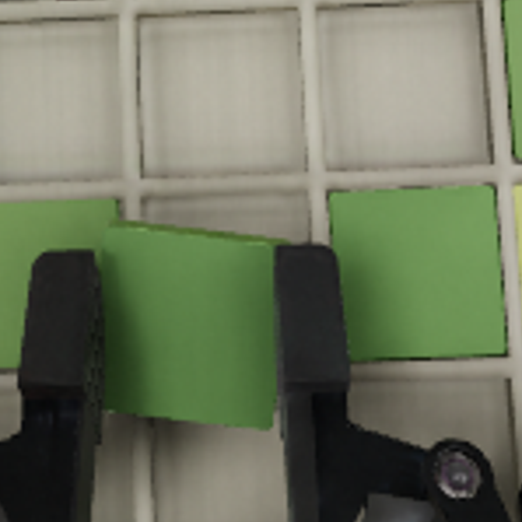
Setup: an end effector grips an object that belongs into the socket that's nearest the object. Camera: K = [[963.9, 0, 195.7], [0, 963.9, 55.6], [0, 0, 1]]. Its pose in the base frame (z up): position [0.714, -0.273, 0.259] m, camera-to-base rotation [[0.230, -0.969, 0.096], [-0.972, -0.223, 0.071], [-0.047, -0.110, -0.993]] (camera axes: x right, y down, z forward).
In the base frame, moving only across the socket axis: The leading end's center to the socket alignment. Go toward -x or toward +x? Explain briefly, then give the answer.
Move to the right ≈ 5.2 mm, along [0.23, -0.97, 0.00]
Move toward the bottom of the picture ≈ -3.3 mm, along [-0.97, -0.23, 0.00]
x: 5.2 × 0.23 + -3.3 × -0.97 = 4.4 mm
=> +x
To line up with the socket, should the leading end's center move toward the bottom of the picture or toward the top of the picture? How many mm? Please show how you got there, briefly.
Leading end at [189, 319], socket at [228, 279]
Gap along the axis ≈ 17.8 mm
Pushed straight in, it lands at [196, 301]
Its miss has a component of 21.7 px toward the bottom of the picture
Scale that way ≈ 6.52 px/mm
Offset = 21.7 / 6.52 = 3.3 mm
=> 3.3 mm up
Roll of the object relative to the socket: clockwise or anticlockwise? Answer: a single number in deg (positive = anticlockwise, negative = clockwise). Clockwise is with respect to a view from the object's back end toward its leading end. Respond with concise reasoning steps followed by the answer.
Across its leading end, its midline runs from [97, 308] to [282, 330]
Matched to the socket, that would run from [97, 322] to [283, 315]
So it's rolled about 9° clockwise
=> -9
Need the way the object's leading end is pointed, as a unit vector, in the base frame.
[0.19, 0.07, -0.98]
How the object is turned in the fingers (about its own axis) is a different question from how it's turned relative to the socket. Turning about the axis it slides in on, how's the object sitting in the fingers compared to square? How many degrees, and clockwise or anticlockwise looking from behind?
9 degrees clockwise
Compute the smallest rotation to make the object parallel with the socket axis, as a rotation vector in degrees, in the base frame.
[-4, 11, 0]
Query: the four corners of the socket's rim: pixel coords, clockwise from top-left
[140, 196], [309, 190], [319, 364], [146, 370]
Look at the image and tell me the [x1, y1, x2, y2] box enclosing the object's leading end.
[88, 217, 293, 419]
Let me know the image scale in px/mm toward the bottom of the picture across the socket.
6.5
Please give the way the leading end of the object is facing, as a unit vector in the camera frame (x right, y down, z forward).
[0.03, -0.09, 1.00]
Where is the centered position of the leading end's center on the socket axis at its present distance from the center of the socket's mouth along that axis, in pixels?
[227, 295]
